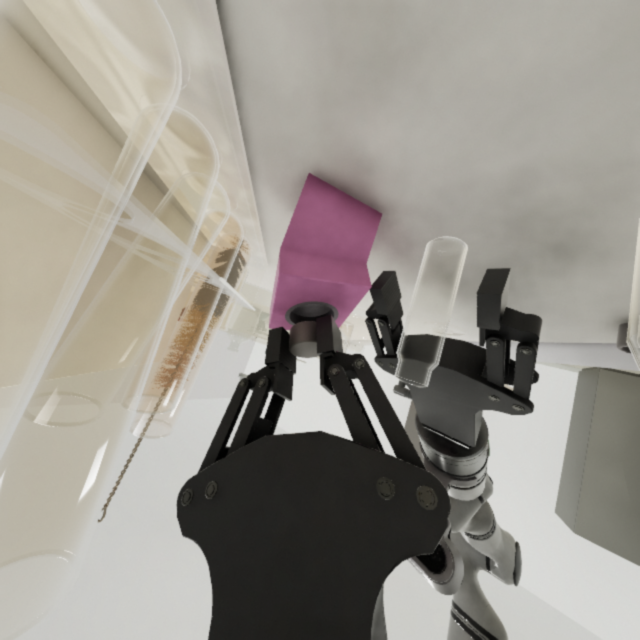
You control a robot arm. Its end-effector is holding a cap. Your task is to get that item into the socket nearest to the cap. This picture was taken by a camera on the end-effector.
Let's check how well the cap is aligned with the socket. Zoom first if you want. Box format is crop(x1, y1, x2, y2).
crop(260, 280, 360, 380)
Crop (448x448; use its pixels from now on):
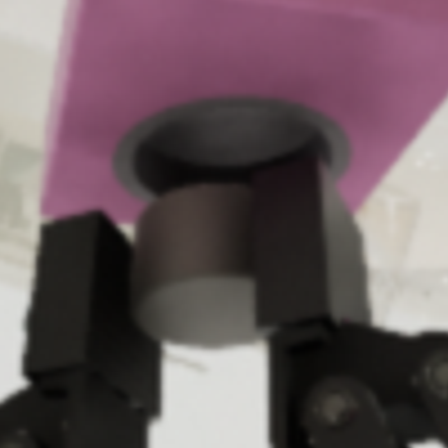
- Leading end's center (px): (216, 226)
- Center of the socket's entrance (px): (232, 163)
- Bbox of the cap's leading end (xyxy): [134, 180, 298, 266]
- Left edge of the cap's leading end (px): (133, 228)
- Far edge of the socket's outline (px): (234, 210)
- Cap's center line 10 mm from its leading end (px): (217, 299)
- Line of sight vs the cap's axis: 59°
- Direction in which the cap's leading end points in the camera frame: [-0.04, -0.83, 0.56]
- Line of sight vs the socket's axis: 60°

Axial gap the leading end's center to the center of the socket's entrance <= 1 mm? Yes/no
No
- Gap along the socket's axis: 8.8 mm
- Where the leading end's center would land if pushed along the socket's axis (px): (214, 165)

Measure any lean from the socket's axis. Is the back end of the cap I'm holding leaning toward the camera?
Yes.
